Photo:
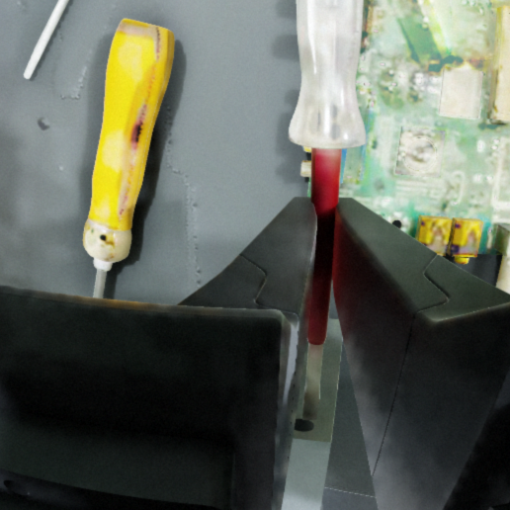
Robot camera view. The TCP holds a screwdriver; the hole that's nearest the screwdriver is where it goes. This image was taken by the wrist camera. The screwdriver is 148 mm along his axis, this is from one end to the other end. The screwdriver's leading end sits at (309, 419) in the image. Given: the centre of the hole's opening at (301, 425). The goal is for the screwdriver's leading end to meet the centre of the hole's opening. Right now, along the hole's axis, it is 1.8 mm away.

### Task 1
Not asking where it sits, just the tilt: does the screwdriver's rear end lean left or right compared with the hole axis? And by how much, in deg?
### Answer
left, 1 degree
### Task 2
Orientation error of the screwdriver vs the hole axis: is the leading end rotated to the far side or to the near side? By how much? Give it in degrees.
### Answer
far side, 3 degrees
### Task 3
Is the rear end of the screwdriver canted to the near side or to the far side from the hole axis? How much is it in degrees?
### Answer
near side, 3 degrees
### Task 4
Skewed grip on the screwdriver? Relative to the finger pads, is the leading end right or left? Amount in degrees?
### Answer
left, 1 degree
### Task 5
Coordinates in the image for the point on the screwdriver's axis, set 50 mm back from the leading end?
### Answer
(324, 222)
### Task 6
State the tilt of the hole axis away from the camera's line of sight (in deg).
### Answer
54 degrees
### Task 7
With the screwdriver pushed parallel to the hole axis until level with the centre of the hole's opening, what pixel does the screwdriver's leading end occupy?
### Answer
(308, 425)
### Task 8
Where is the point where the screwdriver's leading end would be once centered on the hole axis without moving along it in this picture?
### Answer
(302, 419)
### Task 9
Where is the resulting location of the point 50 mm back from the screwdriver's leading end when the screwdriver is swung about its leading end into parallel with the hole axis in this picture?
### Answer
(329, 220)
